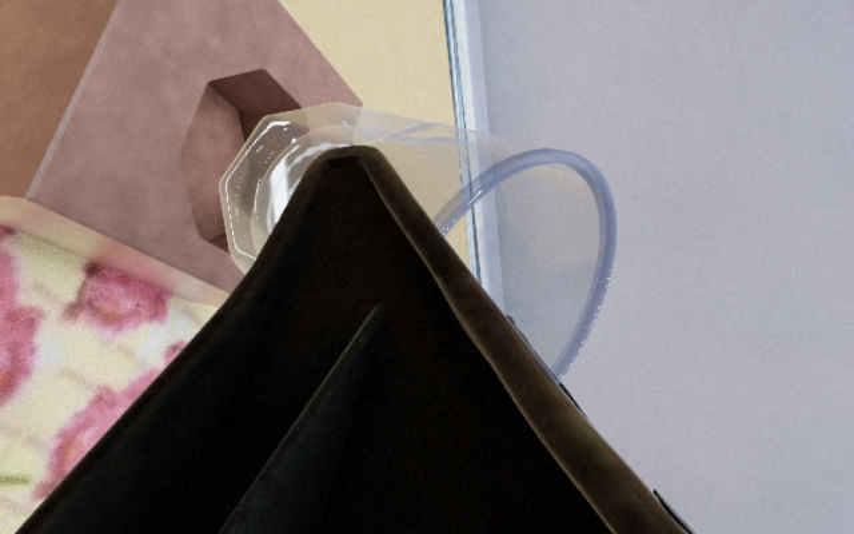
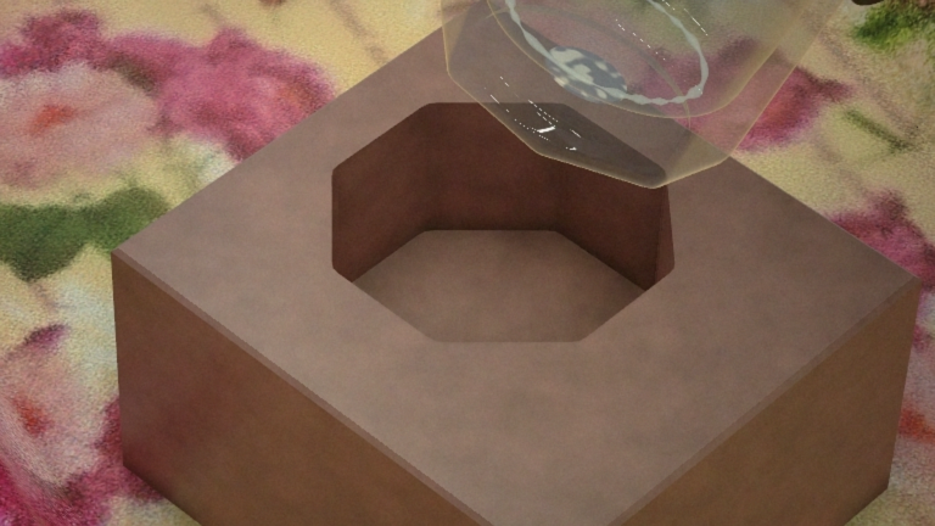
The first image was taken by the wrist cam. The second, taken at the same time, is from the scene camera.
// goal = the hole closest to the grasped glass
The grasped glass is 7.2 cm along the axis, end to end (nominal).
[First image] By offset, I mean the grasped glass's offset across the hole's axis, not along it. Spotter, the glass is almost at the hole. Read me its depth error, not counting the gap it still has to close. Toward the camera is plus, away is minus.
+9.3 mm
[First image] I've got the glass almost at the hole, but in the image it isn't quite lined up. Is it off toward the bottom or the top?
bottom
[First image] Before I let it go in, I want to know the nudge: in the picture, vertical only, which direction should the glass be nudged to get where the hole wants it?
Up
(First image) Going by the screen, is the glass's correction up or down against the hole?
The correction is up on the screen.
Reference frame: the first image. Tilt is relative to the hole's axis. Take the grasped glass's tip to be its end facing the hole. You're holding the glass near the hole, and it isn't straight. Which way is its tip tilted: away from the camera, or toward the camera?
away
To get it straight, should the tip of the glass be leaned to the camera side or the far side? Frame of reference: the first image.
Lean it 18.0° to the camera side.
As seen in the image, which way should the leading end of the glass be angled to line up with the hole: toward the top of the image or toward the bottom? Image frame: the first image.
bottom
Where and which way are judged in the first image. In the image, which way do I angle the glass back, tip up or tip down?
Tip down
